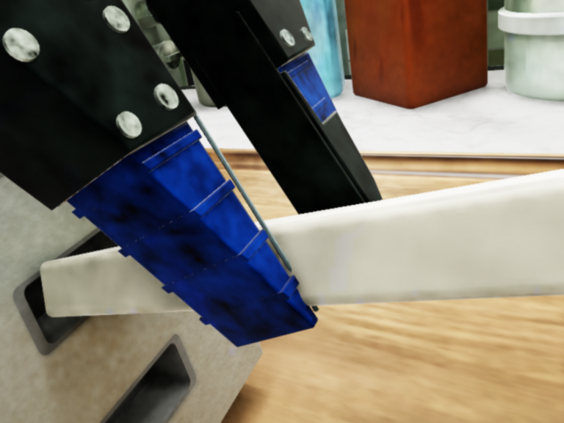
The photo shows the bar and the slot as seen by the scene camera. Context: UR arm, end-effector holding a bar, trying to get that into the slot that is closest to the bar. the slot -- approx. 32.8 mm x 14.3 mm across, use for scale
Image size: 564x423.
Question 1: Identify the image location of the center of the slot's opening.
(87,275)

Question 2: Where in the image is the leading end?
(95,276)

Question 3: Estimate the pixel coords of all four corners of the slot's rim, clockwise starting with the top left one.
(21,289), (119,215), (140,264), (49,347)

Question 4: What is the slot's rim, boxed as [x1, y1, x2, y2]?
[21, 215, 140, 347]

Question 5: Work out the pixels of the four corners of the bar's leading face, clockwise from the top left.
(36,263), (138,242), (145,287), (44,319)

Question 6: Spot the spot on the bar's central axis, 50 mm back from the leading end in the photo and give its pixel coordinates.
(280,254)

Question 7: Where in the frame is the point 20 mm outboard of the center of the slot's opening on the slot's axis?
(149,273)

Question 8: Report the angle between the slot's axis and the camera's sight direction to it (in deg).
40°

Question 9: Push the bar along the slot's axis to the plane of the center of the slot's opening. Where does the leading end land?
(87,276)

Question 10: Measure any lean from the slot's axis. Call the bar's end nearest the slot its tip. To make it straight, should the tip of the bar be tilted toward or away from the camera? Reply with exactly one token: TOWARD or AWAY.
TOWARD

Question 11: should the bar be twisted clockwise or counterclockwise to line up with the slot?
counterclockwise

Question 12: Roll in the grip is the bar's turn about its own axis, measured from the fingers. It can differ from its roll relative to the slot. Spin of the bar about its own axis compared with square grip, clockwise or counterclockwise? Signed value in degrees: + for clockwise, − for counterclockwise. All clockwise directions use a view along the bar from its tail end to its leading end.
21

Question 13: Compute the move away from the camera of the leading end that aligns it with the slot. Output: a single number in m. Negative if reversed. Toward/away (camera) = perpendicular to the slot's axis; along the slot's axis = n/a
0.000

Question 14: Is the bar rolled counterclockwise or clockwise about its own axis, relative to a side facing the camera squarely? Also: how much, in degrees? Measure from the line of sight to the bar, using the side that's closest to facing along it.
Counterclockwise, 6°

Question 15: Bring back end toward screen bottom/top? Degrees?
Toward screen bottom, 3°

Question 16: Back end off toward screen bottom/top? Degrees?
Toward screen top, 3°
